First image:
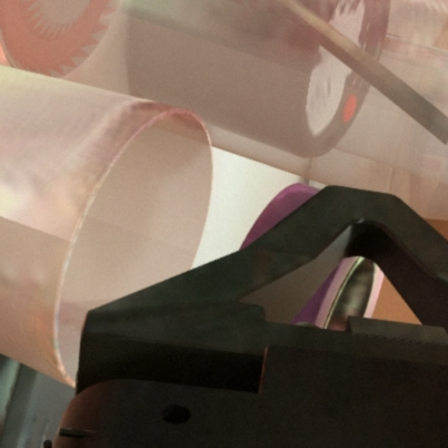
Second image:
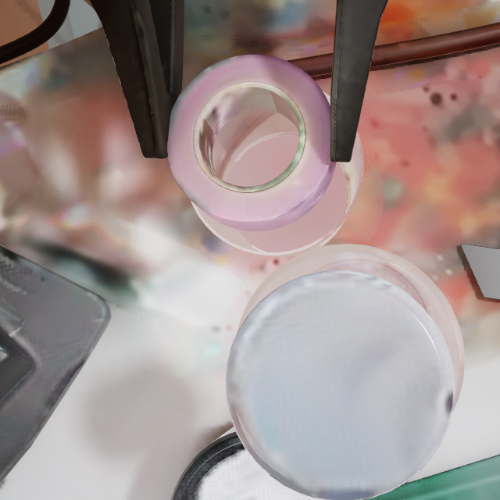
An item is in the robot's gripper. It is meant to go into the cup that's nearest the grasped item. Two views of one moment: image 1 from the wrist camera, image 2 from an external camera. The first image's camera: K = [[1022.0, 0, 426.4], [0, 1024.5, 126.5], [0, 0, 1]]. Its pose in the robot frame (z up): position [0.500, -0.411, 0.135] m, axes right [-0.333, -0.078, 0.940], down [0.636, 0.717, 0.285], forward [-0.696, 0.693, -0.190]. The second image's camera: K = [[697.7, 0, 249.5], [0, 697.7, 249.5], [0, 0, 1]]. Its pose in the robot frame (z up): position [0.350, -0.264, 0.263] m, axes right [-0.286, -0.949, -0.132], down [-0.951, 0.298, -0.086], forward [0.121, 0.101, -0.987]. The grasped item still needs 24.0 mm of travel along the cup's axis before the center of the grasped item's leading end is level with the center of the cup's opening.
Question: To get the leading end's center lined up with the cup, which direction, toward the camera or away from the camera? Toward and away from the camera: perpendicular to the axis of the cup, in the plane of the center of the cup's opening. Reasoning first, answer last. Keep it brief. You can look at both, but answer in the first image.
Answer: The first image: leading end at (262, 290), cup at (143, 248)
The second image: leading end at (257, 154), cup at (272, 165)
Let g be the gap along the axis, d the offset away from the first image's camera, and s the offset downward in the first image
s ≈ 0.1 mm
In the first image it looks 22.9 mm out along the axis: 0.92 g + 0.4 d = 22.9
In the second image it looks -2.2 mm across the axis (right is positive): -0.91 d - 0.42 s = -2.2
Solving: g = 23.9 mm, d = 2.4 mm
=> Toward
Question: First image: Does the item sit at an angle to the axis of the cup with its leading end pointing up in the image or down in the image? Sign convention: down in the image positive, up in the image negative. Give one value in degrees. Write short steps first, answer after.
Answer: Leading end at (262, 290)
10 mm back along its center line: (310, 309)
If it were straight, that would be at (311, 307)
The difference has a component of 1.8 px down in the image
At about 5.55 px/mm, that's 1.8 / 5.55 = 0.3 mm
Its tail end leans asin(0.3 / 10) = 2° that way, so its leading end points up in the image
=> -2
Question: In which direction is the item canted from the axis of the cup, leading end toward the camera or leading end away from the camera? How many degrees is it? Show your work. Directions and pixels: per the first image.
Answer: Leading end at (262, 290)
10 mm back along its center line: (310, 309)
If it were straight, that would be at (311, 307)
The difference has a component of 0.2 px toward the camera
At about 1.31 px/mm, that's 0.2 / 1.31 = 0.2 mm
Its tail end leans asin(0.2 / 10) = 1° that way, so its leading end points away from the camera
=> Away, 1°
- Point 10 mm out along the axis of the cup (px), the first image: (190, 265)
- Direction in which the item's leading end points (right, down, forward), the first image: [-0.93, -0.31, 0.21]
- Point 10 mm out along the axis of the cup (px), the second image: (269, 158)
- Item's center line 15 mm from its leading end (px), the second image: (249, 138)
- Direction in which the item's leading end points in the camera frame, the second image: [0.15, 0.12, 0.98]
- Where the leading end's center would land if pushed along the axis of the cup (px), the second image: (267, 171)
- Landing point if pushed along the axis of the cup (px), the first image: (147, 250)
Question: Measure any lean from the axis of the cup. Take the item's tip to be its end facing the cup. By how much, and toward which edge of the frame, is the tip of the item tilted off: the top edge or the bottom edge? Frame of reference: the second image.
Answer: 2° toward the bottom edge
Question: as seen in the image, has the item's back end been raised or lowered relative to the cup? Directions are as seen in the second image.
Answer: it's been raised.
